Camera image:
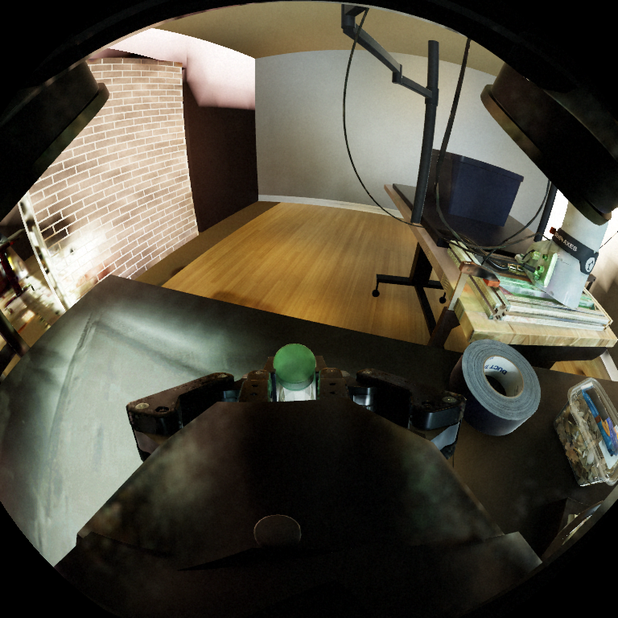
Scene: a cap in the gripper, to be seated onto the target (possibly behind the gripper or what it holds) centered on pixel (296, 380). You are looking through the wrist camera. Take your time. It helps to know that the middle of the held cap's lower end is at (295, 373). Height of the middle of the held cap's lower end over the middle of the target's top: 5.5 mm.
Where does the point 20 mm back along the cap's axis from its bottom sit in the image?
(294, 364)
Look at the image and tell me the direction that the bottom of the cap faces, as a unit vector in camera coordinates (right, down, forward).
[-0.02, 0.51, 0.86]
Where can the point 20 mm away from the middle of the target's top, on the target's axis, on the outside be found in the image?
(295, 361)
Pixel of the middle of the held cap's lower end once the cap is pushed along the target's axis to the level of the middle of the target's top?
(295, 378)
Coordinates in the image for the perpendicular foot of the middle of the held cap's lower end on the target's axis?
(295, 375)
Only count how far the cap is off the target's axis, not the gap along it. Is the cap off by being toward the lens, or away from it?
Away from the lens, 1.6 mm.
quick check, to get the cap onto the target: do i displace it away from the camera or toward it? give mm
toward the camera, 1.6 mm
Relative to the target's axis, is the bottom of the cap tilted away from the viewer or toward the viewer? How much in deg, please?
Away, 20°
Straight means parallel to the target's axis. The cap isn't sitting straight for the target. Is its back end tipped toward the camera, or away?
Toward
